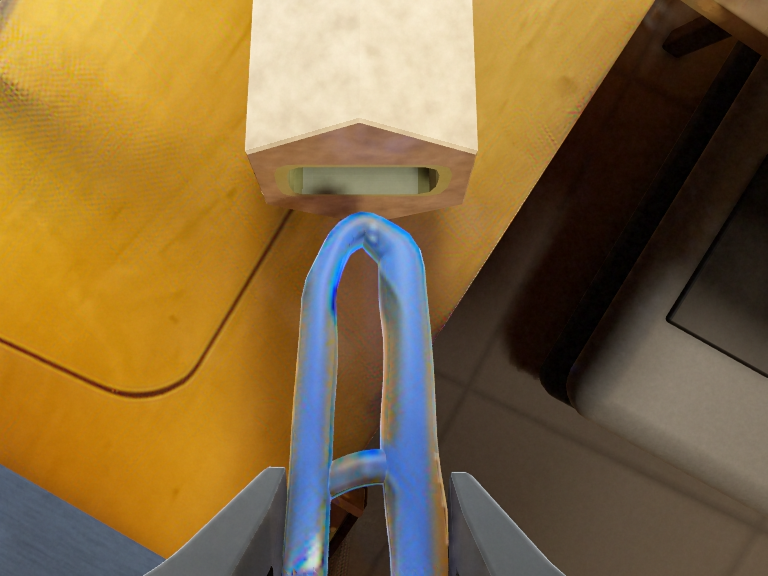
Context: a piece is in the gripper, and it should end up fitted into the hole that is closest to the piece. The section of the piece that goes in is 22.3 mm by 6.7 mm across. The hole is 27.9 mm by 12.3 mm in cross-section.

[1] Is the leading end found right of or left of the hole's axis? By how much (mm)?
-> Right, 0.4 mm

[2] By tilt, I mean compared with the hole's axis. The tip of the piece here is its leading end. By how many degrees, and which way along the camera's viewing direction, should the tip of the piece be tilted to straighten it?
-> 4° toward the camera

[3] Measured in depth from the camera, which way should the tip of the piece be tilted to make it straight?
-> Toward the camera

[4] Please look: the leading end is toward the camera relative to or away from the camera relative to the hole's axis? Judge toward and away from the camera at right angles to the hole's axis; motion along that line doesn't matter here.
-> Toward

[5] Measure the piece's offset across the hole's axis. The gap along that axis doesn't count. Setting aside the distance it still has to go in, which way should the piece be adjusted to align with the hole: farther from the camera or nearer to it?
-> Farther
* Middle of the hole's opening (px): [363, 181]
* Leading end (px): [365, 217]
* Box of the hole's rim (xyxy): [287, 167, 439, 194]
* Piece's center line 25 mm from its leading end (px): [363, 353]
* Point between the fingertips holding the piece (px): [367, 501]
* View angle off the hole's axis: 66°
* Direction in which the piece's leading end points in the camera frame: [0.00, -0.94, 0.33]
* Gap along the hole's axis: 8.1 mm
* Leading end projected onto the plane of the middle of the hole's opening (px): [365, 175]
